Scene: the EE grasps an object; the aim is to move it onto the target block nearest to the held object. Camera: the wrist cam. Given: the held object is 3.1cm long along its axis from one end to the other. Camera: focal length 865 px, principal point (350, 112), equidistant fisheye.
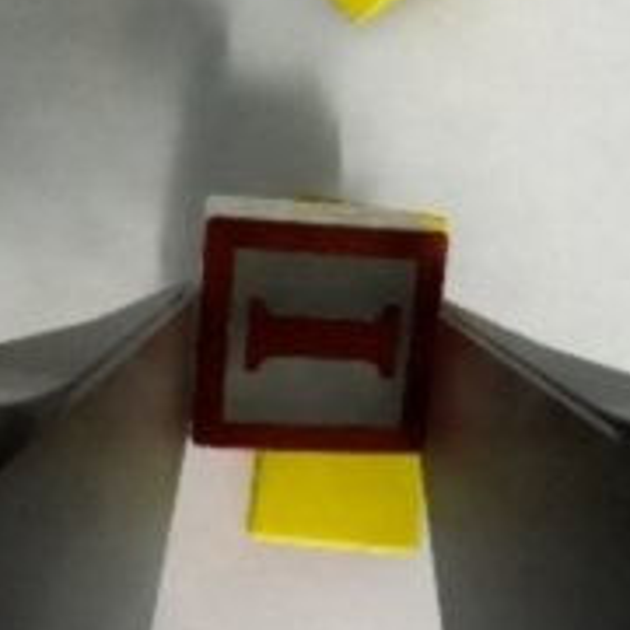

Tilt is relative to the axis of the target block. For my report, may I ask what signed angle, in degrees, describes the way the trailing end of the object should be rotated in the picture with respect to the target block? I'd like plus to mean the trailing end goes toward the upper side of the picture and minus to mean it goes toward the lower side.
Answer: +23°

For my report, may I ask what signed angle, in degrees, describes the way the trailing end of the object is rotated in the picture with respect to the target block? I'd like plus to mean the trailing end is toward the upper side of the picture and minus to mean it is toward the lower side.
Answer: -23°

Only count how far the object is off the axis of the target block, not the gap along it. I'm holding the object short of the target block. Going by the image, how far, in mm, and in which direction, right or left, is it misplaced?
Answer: 11 mm, left

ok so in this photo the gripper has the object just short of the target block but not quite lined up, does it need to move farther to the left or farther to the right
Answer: farther to the right

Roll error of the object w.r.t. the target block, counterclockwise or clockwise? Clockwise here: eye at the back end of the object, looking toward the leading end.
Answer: counterclockwise

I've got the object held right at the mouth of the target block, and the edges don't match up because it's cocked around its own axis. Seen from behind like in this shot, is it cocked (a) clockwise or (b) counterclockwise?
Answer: b

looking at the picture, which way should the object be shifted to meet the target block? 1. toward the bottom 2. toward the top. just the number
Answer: 1

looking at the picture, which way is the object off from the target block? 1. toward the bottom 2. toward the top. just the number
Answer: 2

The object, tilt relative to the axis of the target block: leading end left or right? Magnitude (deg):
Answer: 0°
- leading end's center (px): (295, 295)
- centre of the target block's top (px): (354, 372)
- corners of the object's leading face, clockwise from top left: (206, 193), (398, 208), (380, 388), (193, 379)
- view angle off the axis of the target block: 12°
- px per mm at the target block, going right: 5.9
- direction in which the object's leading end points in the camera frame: [-0.16, 0.00, 0.99]
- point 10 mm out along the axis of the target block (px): (366, 366)

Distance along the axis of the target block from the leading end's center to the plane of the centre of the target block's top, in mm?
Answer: Can't tell exactly from nearly end-on: probably 2 to 18 mm. A look from the side would help.
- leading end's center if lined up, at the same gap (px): (367, 365)
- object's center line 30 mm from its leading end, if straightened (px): (323, 250)
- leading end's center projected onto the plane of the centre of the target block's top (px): (287, 307)
